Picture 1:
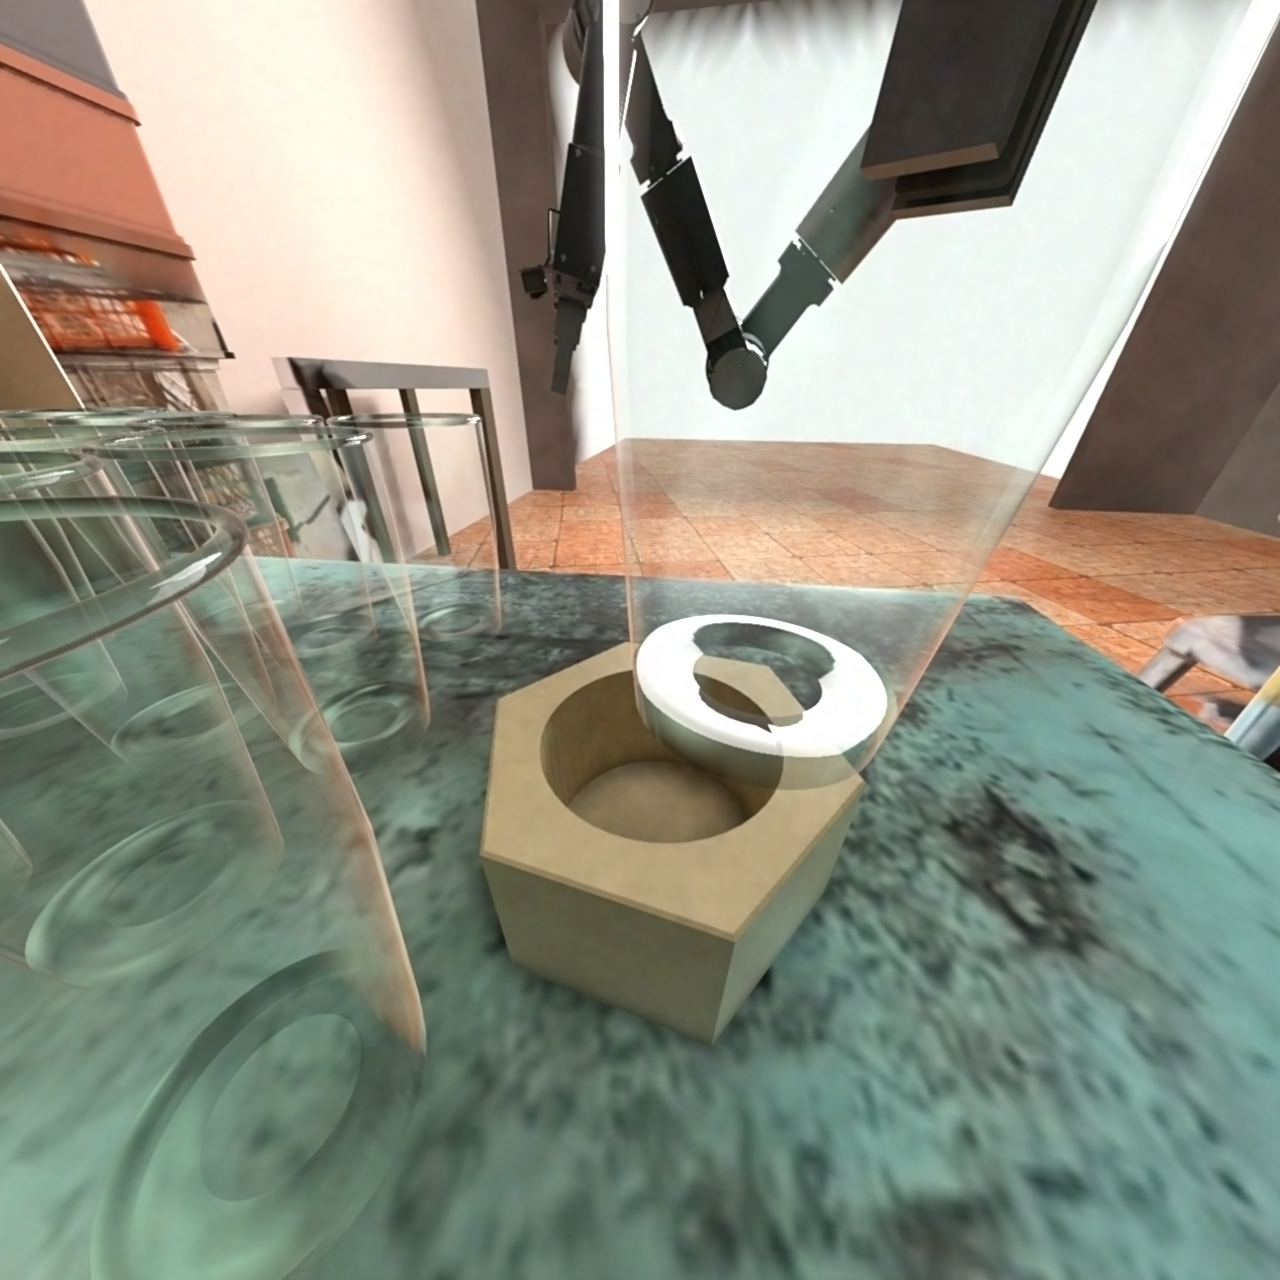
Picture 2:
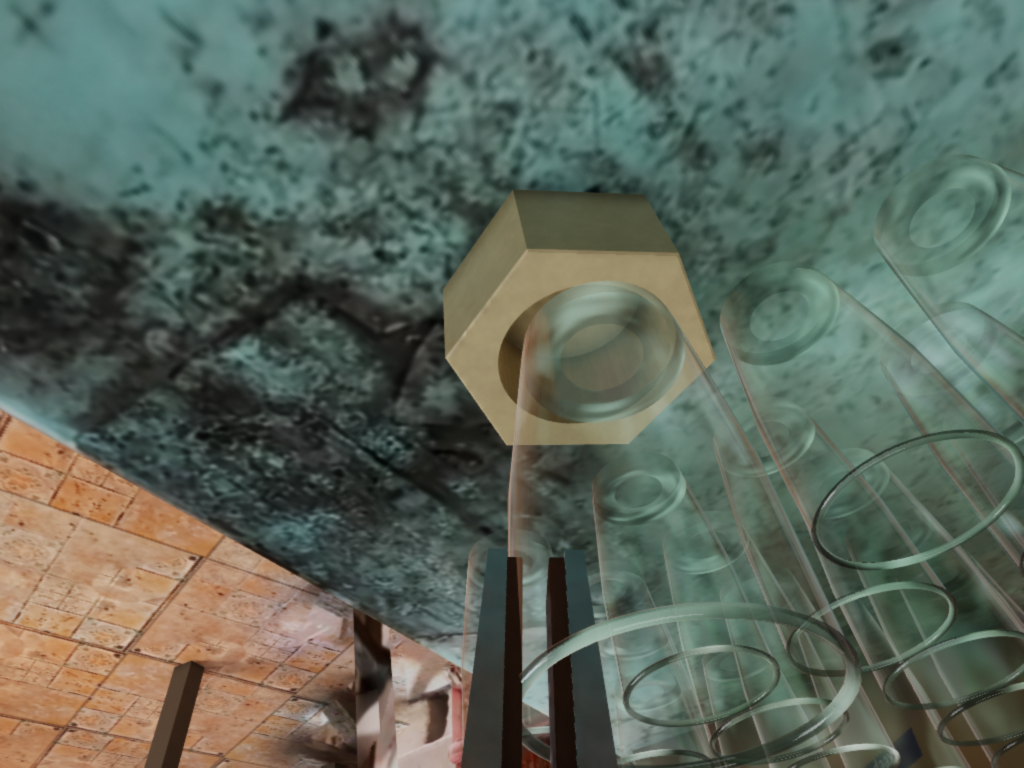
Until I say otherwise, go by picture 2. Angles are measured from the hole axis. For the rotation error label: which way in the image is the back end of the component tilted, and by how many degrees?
Left, 3°
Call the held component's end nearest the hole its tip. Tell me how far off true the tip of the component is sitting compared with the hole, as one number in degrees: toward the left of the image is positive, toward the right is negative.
-3°
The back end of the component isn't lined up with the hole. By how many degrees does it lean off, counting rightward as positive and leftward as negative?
-3°
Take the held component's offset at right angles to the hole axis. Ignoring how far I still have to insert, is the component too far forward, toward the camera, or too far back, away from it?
It's too far forward.
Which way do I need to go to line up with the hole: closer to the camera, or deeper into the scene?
Deeper into the scene.
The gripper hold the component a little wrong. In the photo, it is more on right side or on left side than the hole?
Right side
